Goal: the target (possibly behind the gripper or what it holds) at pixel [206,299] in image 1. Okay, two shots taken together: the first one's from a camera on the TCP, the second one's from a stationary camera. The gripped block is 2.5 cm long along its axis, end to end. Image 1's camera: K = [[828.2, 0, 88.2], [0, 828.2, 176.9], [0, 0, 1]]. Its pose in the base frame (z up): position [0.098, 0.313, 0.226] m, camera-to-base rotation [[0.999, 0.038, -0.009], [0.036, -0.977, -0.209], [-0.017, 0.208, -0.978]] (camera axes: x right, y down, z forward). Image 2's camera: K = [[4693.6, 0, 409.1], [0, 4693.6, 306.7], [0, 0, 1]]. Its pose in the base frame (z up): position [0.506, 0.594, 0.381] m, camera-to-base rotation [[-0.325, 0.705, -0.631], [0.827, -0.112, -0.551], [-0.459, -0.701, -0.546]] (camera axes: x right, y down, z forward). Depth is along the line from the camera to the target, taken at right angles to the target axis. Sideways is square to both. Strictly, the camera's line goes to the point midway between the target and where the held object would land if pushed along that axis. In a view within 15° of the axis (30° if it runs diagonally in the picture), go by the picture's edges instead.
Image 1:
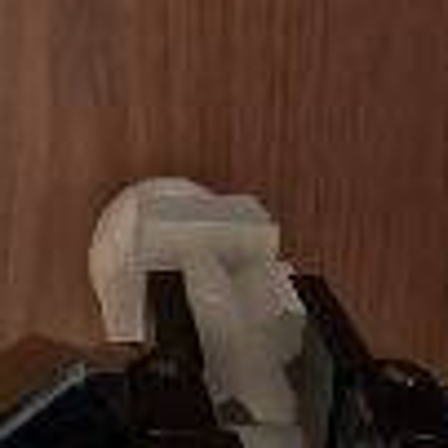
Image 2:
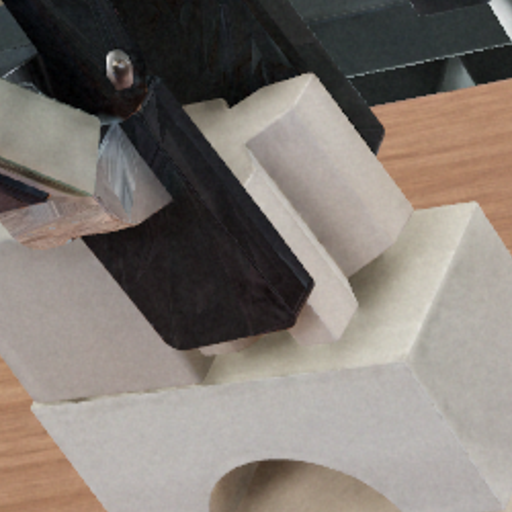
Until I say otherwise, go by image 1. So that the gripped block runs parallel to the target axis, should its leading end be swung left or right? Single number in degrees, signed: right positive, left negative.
-1.4
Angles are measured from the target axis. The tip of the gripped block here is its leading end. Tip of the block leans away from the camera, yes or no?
No
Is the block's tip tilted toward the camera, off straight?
Yes.
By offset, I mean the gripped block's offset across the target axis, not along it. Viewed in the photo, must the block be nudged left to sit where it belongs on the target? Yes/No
Yes
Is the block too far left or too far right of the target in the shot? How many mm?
Right, 2.8 mm
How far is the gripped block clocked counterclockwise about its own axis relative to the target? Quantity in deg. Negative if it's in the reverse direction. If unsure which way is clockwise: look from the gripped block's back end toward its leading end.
-6.5
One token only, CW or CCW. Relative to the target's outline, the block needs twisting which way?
CCW
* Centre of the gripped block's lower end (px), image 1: (223, 306)
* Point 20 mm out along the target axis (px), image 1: (219, 335)
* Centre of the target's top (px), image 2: (332, 293)
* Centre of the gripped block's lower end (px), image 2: (309, 283)
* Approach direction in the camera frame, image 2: [0.46, 0.70, 0.55]
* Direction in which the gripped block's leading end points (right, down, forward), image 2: [0.52, 0.69, 0.51]
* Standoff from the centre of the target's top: 4.8 mm
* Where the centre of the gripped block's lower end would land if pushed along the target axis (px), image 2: (326, 309)
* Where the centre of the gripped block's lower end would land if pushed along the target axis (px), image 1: (220, 298)
